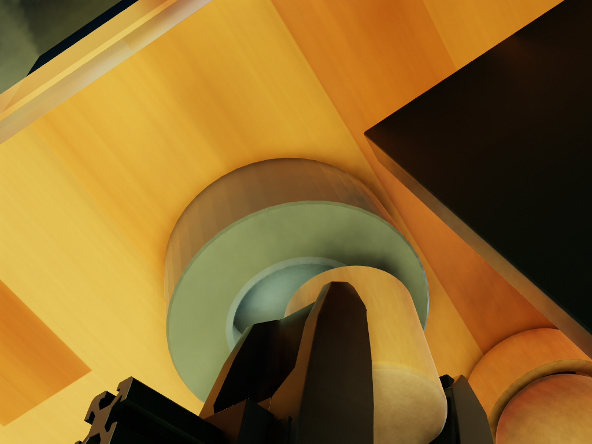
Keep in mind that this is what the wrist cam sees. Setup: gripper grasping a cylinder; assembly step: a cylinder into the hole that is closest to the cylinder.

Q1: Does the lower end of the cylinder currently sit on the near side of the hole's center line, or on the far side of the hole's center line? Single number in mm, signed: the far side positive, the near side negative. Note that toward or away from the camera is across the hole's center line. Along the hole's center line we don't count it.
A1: -2.0
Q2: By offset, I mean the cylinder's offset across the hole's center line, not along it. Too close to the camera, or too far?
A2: Too close.
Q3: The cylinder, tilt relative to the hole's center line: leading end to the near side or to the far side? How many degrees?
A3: Near side, 4 degrees
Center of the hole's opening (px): [302, 324]
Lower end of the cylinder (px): [349, 318]
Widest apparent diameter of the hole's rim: 140 px
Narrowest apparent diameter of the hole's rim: 115 px
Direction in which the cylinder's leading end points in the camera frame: [-0.08, -0.53, 0.84]
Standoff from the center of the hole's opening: 7.5 mm
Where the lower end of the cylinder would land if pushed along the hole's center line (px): [340, 300]
